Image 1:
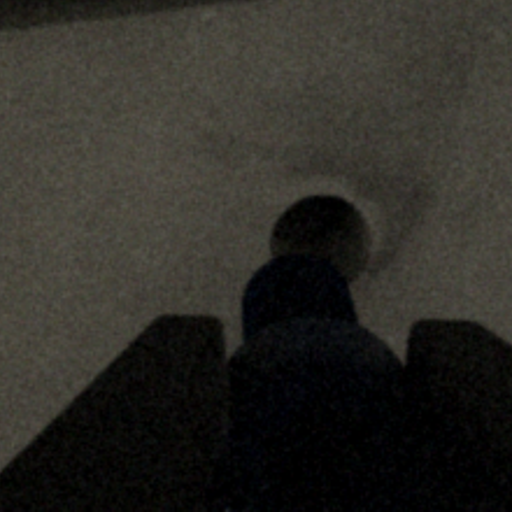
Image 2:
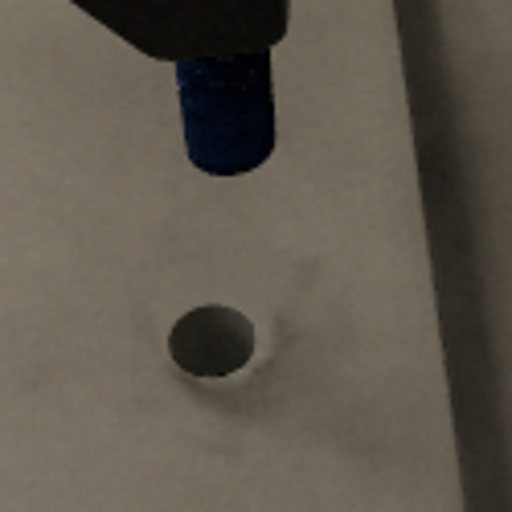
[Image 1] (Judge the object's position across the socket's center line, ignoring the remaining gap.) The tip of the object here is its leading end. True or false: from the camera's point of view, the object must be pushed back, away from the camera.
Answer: True
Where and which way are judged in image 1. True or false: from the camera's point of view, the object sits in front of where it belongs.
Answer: True
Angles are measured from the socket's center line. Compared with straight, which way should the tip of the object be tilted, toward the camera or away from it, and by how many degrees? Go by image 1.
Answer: Toward the camera, 2°
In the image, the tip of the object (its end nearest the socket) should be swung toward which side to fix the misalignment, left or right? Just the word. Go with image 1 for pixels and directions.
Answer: left
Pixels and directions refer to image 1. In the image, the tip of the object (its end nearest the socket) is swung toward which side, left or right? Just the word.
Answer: right
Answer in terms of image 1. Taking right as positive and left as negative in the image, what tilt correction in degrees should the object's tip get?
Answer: -3°
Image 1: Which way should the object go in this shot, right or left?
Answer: It should go right.
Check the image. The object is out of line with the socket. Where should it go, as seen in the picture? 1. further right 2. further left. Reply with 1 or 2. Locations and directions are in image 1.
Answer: 1
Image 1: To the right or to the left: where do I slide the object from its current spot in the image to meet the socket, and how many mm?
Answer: To the right, 4 mm
